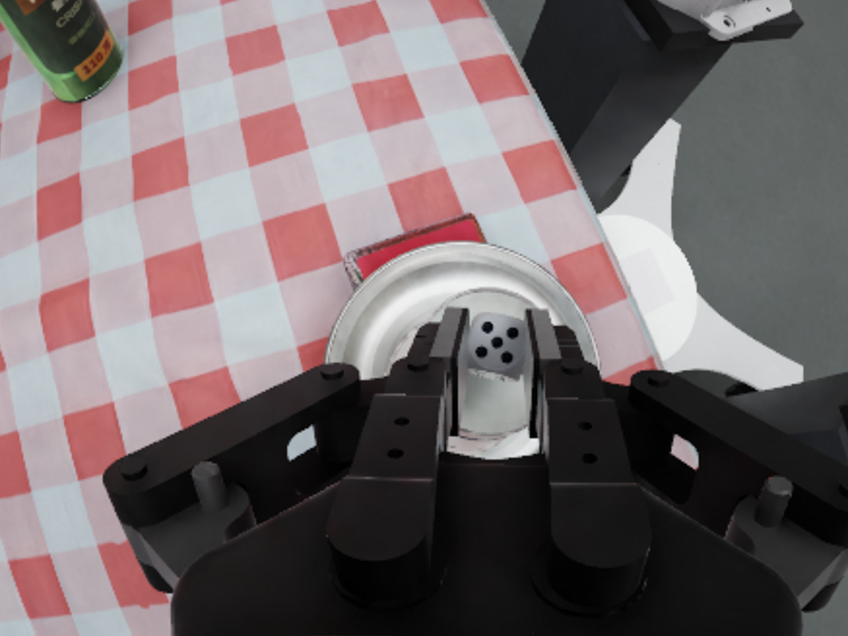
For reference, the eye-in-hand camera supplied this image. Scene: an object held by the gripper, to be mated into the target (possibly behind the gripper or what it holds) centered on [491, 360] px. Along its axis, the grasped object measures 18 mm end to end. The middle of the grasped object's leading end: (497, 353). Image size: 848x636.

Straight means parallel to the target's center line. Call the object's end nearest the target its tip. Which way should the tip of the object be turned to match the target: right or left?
Left
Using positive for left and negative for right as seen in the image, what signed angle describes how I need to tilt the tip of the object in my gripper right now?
12.3°
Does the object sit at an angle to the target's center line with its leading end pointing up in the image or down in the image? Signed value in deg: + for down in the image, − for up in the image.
+0.9
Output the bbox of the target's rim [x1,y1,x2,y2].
[419, 290, 561, 433]
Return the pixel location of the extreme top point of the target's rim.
(490, 289)
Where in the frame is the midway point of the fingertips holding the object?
(496, 347)
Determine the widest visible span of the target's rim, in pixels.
145 px
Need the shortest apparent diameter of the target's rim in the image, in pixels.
141 px
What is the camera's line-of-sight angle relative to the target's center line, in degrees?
14.2°
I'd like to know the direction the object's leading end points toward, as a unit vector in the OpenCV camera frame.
[0.04, 0.34, 0.94]
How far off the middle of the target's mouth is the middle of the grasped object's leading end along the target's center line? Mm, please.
Unclear when looking along the axis: probably 4 to 23 mm. A look from the side would help.
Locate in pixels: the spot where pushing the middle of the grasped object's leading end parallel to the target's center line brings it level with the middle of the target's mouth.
(489, 359)
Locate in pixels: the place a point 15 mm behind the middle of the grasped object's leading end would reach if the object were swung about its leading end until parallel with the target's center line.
(508, 345)
